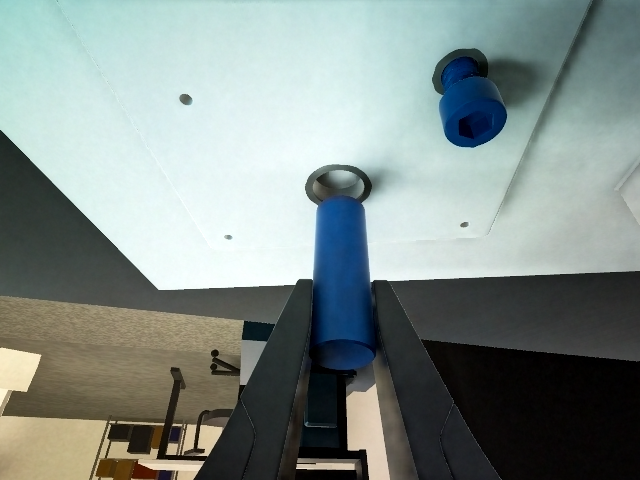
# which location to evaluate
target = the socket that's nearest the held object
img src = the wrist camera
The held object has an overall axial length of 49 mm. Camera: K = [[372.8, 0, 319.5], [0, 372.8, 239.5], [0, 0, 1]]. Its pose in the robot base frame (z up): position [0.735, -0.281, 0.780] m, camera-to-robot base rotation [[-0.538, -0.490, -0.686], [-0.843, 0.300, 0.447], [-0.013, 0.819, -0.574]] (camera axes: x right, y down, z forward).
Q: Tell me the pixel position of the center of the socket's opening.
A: [338, 188]

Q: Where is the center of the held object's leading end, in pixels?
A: [340, 212]

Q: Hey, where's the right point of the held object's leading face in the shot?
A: [365, 212]

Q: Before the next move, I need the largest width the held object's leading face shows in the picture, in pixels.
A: 49

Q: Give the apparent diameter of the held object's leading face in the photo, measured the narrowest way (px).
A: 35

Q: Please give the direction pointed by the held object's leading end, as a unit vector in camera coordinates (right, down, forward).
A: [0.03, -0.74, 0.67]

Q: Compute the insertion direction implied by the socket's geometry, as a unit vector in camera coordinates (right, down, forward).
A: [0.01, -0.82, 0.57]

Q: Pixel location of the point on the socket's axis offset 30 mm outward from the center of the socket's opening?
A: [340, 267]

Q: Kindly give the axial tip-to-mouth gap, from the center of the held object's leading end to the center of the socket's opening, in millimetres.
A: 7

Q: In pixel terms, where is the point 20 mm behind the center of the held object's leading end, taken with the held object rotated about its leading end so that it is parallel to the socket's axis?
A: [341, 265]

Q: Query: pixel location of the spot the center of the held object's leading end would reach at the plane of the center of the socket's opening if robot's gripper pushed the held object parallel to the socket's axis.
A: [340, 195]

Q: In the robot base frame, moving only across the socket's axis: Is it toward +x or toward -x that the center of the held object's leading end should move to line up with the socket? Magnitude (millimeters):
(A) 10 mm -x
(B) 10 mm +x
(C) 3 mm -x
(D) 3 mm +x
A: D

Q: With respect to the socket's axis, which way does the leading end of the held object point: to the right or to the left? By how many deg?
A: 0°

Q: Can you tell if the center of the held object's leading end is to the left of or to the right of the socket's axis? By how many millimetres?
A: 1 mm right

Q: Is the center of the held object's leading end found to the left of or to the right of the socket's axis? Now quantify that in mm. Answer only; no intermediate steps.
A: 1 mm right

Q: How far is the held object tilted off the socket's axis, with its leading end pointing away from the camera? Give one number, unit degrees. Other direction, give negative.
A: +7

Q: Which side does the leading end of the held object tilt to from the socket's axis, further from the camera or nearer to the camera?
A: further

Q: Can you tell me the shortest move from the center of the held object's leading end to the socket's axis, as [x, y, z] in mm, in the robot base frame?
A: [3.2, -1.2, 0.0]

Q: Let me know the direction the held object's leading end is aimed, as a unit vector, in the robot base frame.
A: [-0.11, 0.05, -0.99]

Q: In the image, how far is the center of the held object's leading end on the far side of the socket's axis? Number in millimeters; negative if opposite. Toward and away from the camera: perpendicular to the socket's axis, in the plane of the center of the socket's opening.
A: +3

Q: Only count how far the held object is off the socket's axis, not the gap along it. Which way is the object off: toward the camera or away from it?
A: Away from the camera, 3 mm.

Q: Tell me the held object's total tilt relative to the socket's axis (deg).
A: 7
